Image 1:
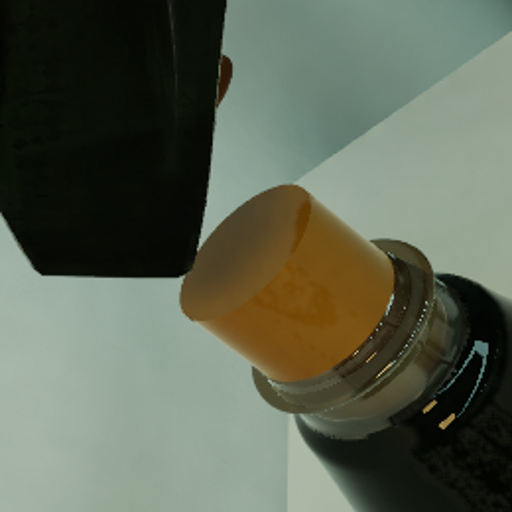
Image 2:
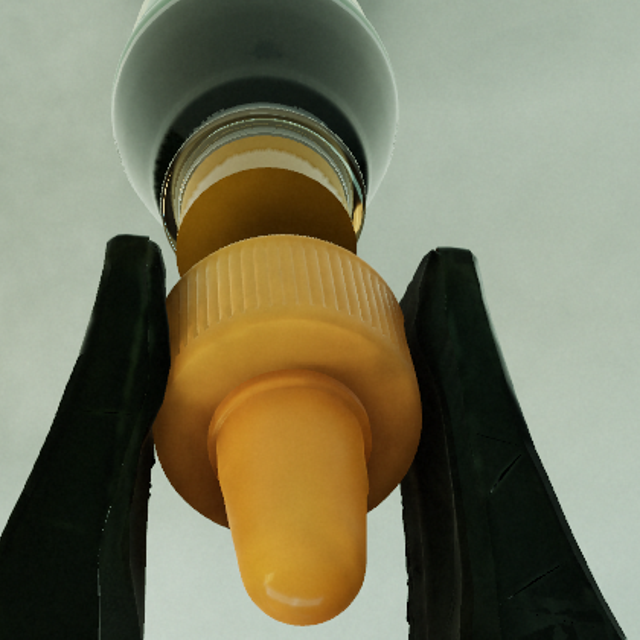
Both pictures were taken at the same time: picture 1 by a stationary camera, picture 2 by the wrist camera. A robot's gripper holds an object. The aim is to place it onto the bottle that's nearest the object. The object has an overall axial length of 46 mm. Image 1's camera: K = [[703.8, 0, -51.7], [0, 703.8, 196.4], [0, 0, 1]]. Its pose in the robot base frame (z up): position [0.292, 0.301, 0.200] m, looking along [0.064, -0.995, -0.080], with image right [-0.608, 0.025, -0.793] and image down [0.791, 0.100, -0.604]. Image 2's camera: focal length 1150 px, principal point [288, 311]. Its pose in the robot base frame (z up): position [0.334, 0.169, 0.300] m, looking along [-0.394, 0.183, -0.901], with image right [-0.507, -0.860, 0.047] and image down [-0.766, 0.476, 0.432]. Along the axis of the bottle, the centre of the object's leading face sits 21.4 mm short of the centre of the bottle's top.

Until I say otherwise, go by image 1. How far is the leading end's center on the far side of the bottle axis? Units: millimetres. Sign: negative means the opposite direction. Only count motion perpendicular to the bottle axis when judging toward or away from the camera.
-1
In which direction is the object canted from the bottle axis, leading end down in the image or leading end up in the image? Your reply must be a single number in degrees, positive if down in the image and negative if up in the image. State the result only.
2
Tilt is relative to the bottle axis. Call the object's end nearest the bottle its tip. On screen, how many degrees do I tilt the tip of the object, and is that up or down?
2°, up
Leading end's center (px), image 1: [149, 144]
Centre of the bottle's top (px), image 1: [240, 251]
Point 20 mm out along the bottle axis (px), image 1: [137, 171]
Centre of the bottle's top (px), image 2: [266, 253]
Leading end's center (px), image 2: [279, 348]
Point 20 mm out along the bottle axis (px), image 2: [271, 315]
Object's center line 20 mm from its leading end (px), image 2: [290, 438]
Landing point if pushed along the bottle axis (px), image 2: [273, 279]
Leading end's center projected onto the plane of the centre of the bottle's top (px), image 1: [260, 232]
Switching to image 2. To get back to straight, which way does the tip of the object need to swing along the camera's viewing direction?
Away from the camera
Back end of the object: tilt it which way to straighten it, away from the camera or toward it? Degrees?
Toward the camera, 2°
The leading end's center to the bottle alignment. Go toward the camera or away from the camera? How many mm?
Toward, 4 mm
